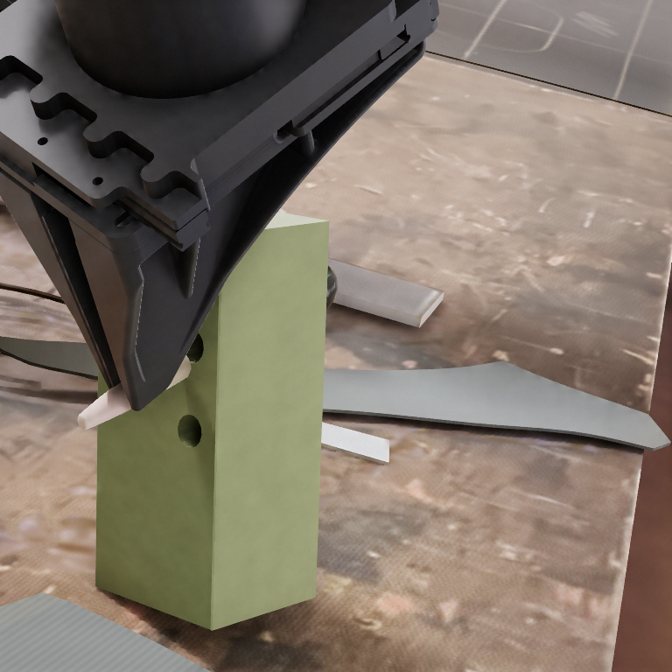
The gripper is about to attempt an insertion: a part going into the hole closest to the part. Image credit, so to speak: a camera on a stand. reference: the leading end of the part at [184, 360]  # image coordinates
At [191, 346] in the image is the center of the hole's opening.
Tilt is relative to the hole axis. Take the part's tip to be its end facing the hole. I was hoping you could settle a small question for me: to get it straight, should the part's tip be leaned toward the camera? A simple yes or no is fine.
No
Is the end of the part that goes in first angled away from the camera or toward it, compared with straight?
toward
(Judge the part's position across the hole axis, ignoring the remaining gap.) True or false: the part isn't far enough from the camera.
False
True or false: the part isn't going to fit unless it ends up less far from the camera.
True
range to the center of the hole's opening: 54.8 cm
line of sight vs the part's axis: 64°
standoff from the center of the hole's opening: 1 mm
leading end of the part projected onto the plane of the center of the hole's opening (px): [188, 360]
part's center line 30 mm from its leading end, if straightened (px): [99, 376]
